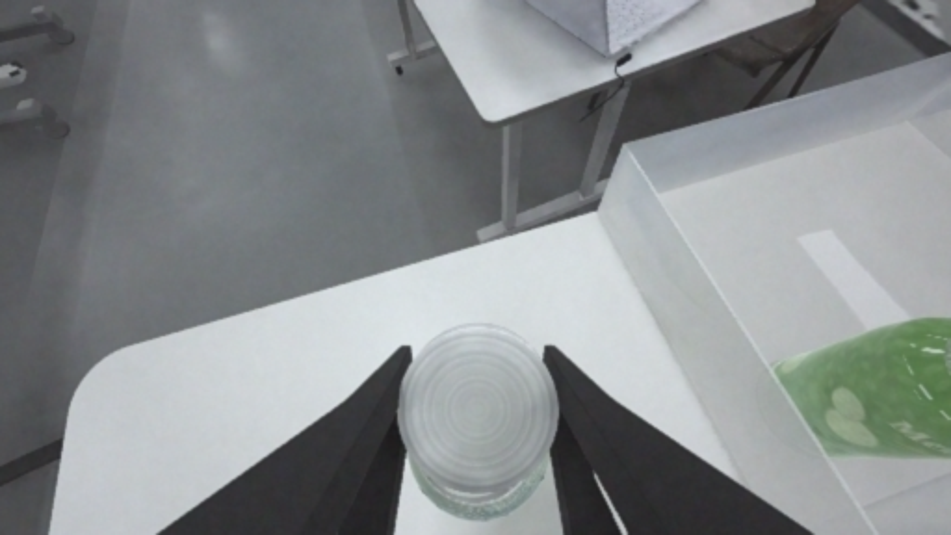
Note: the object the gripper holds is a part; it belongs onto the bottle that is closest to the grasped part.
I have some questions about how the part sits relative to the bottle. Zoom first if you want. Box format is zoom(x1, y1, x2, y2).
zoom(330, 275, 590, 535)
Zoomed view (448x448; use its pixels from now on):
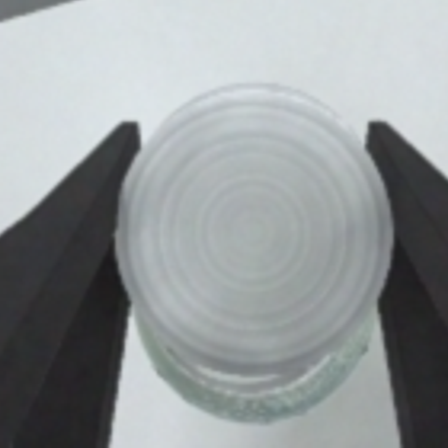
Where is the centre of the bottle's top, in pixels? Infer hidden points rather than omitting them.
(243,267)
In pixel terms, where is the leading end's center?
(254,210)
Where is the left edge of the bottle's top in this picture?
(143,267)
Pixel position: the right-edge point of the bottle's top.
(344,267)
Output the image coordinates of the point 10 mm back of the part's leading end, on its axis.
(253,227)
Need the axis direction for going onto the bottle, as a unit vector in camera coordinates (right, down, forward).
[0.06, 0.44, 0.90]
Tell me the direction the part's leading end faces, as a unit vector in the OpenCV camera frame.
[0.03, 0.08, 1.00]
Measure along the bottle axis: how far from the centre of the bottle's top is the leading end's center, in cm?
Unclear when looking along the axis: about 0.2 to 1.6 cm. A side view would settle it.
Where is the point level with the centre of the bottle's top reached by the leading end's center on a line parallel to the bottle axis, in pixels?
(258,220)
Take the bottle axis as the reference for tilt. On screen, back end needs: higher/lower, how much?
Higher, 22°
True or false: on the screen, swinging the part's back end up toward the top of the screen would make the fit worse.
False
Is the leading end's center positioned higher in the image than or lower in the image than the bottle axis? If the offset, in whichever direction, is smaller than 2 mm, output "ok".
higher
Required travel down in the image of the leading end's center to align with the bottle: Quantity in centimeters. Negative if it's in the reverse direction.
0.8
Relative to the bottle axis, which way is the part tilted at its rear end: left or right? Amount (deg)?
right, 2 degrees
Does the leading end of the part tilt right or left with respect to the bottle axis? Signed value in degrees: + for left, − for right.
2
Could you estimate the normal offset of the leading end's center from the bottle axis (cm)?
0.8 cm
